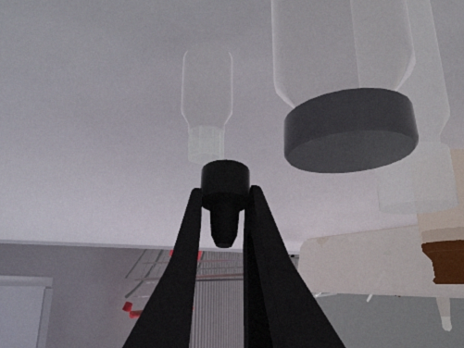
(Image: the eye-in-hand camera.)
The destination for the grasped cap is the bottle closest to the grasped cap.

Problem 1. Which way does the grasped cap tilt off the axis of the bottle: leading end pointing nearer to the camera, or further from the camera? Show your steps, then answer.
If it were straight, the grasped cap would be seen about 72° from end-on
It's seen about 60° from end-on
Its rear end leans 72 - 60 = 12° nearer to the camera, so its leading end points further from the camera
Final answer: Further
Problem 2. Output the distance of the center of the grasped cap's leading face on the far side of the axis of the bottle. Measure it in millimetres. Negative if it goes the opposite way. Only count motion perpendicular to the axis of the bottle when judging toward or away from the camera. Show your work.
Leading end at (225, 172), bottle at (206, 158)
Gap along the axis ≈ 3.6 mm
Pushed straight on, it lands at (225, 163)
Its miss has a component of 3.9 px further from the camera
Scale that way ≈ 0.9 px/mm
Offset = 3.9 / 0.9 = 4.3 mm
Final answer: +4.3
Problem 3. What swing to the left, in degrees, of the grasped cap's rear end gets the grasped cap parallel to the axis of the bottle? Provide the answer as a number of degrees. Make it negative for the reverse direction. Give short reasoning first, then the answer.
Leading end at (225, 172)
20 mm back along its center line: (225, 221)
If it were straight, that would be at (225, 224)
The difference has a component of 0.3 px to the left
At about 2.78 px/mm, that's 0.3 / 2.78 = 0.1 mm
Its rear end leans asin(0.1 / 20) = 0° that way
Final answer: 0
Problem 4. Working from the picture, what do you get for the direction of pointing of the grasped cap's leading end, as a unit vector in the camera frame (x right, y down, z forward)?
[0.02, -0.89, 0.46]
